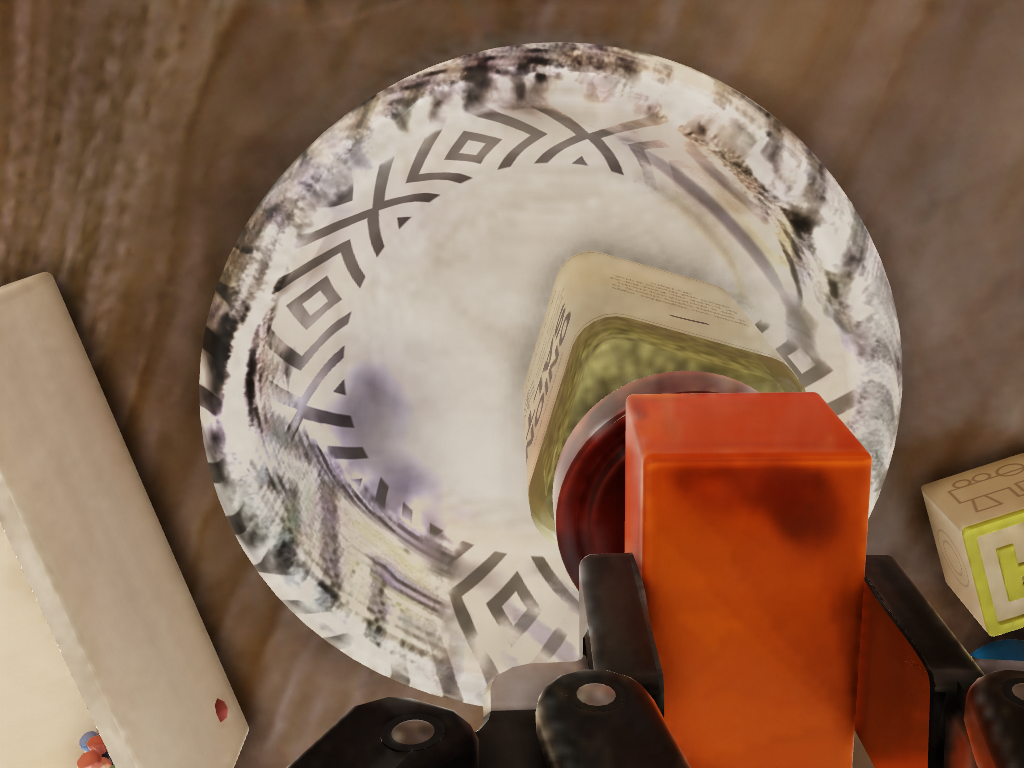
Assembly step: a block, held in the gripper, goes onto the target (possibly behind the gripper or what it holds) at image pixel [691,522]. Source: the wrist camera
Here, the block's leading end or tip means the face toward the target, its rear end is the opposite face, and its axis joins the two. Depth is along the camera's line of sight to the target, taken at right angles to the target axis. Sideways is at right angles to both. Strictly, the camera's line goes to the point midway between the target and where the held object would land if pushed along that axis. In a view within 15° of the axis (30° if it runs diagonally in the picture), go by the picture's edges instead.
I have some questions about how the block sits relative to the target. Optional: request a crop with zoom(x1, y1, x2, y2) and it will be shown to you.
zoom(410, 218, 960, 768)
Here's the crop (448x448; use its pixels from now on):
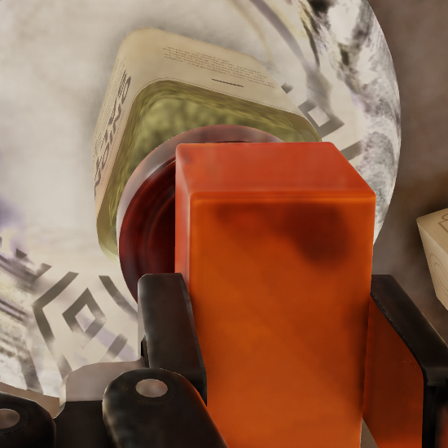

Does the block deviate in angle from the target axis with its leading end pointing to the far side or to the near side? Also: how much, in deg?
Far side, 0.5°

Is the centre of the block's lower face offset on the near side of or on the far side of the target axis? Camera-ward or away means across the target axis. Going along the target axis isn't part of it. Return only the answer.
Far side

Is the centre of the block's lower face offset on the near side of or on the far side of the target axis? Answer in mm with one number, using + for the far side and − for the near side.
6

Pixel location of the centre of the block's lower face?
(249, 292)

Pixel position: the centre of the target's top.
(229, 247)

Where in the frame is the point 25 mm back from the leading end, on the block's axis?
(273, 356)

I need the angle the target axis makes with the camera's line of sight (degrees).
23.6°

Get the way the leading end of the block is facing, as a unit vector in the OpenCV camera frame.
[0.01, -0.27, 0.96]

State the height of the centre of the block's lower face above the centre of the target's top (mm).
9 mm

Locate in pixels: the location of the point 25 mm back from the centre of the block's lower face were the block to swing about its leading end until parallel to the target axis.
(274, 357)

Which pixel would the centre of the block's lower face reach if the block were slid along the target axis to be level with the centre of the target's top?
(242, 272)
